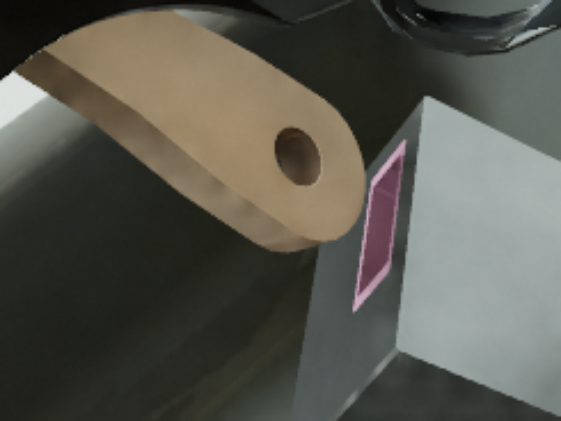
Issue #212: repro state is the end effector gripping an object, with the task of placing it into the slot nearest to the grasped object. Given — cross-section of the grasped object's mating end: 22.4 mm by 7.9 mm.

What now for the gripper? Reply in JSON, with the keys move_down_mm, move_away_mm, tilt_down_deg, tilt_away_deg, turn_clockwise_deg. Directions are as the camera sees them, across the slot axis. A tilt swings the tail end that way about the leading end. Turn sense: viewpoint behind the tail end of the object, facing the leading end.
{"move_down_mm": 0.2, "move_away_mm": 4.4, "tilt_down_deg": 7, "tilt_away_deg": 21, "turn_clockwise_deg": -16}
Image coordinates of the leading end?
(345, 206)
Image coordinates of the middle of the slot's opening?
(380, 223)
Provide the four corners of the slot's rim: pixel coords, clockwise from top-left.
(401, 151), (388, 262), (357, 298), (372, 187)
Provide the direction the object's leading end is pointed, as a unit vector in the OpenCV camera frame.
[0.54, 0.42, 0.73]
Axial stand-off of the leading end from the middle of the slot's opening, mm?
7.1 mm
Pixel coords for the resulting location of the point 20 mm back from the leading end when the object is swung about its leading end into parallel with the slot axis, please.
(218, 149)
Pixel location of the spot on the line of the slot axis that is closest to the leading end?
(337, 204)
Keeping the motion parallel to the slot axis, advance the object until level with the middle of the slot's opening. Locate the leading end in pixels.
(388, 225)
